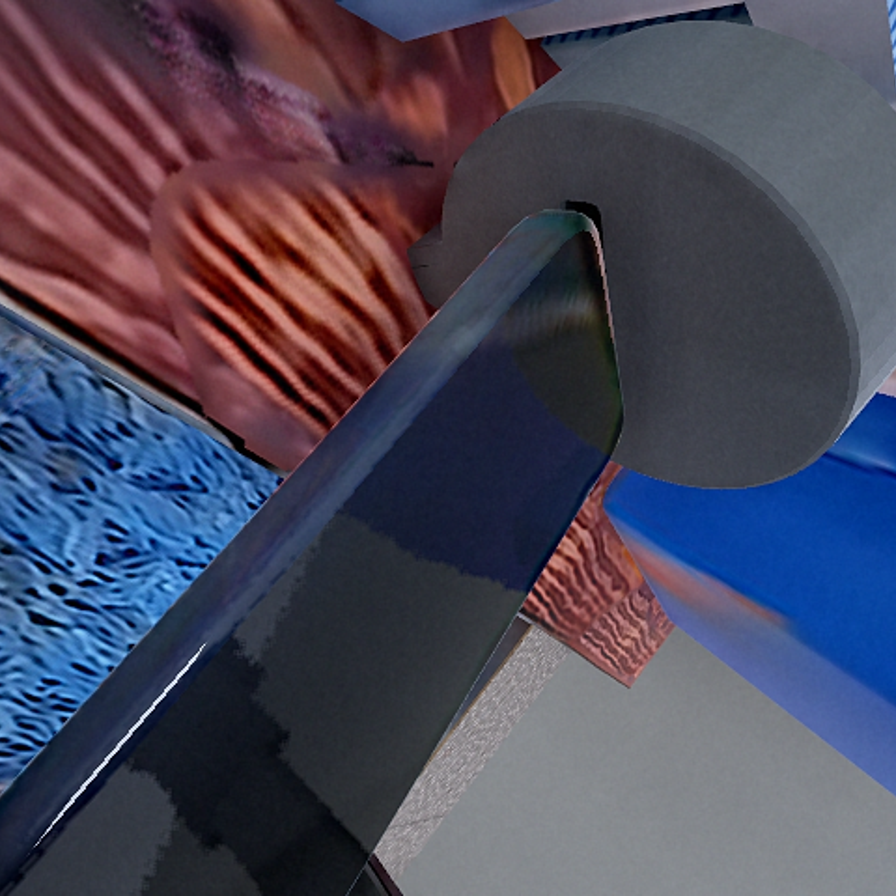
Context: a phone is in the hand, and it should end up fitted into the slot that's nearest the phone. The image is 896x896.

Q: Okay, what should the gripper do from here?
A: Swing the phone's tail end 10° toward the top of the picture, pivoting on its leading end. Shift the phone 20.8 mm to the far side. Then slide it straight in.
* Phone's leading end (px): [596, 330]
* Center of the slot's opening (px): [593, 333]
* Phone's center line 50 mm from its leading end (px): [455, 535]
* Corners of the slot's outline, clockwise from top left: [557, 199], [599, 203], [619, 430], [589, 417]
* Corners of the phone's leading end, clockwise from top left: [551, 209], [600, 210], [629, 418], [594, 407]
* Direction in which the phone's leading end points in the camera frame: [0.59, -0.77, 0.24]
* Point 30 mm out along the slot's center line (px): [510, 412]
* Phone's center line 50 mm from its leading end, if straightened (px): [417, 502]
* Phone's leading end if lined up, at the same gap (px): [555, 369]
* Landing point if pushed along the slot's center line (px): [640, 288]
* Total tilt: 10°
